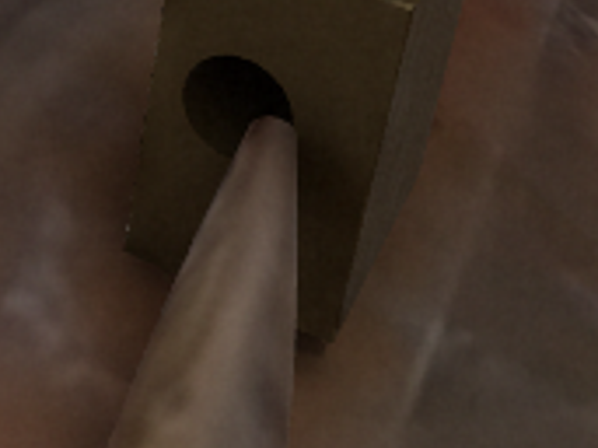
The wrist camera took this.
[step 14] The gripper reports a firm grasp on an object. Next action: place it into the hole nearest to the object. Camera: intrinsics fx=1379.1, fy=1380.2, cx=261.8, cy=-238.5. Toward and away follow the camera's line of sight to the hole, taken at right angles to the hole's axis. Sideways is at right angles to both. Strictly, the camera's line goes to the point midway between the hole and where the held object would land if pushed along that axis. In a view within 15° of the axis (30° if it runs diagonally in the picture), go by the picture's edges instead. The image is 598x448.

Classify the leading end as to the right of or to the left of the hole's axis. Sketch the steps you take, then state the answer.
Leading end at (274, 126), hole at (237, 109)
Gap along the axis ≈ 0.4 mm
Pushed straight in, it lands at (275, 125)
Its miss has a component of 40.4 px right
Scale that way ≈ 5.91 px/mm
Offset = 40.4 / 5.91 = 6.8 mm
Final answer: Right

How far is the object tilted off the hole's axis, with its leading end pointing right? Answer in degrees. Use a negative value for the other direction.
-16

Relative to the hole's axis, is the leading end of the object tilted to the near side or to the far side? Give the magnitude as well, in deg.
4° to the near side
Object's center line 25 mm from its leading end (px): (247, 243)
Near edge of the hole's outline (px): (265, 70)
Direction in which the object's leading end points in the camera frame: [0.18, -0.50, 0.85]
